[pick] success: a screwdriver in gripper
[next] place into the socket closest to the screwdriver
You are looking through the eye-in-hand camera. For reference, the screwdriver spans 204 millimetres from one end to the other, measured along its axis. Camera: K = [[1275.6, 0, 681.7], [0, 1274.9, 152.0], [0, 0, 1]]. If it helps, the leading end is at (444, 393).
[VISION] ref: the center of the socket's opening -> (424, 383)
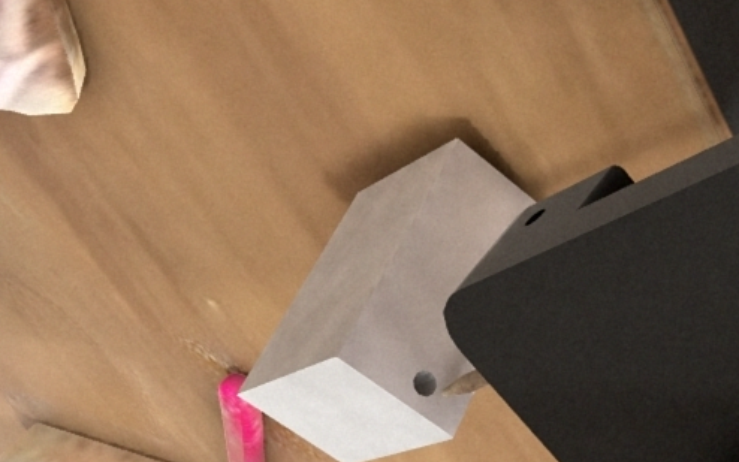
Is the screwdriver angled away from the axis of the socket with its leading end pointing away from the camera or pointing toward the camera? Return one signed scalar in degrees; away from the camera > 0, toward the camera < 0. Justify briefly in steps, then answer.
If it were straight, the screwdriver would be seen about 33° from end-on
It's seen about 41° from end-on
Its tail end leans 41 - 33 = 8° away from the camera, so its leading end points toward the camera
Answer: -8
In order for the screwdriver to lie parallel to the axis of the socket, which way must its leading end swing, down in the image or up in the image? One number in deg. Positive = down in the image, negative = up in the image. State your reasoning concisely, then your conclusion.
Leading end at (444, 393)
10 mm back along its center line: (475, 380)
If it were straight, that would be at (471, 385)
The difference has a component of 3.3 px up in the image
At about 4.96 px/mm, that's 3.3 / 4.96 = 0.7 mm
Its tail end leans asin(0.7 / 10) = 4° that way, so its leading end points down in the image
Answer: -4
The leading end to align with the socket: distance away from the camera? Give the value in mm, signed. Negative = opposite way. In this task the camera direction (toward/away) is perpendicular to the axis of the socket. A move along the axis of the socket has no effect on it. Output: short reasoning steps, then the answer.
Leading end at (444, 393), socket at (424, 383)
Gap along the axis ≈ 0.2 mm
Pushed straight in, it lands at (444, 393)
Its miss has a component of 15.9 px away from the camera
Scale that way ≈ 4.17 px/mm
Offset = 15.9 / 4.17 = 3.8 mm
Answer: -3.8
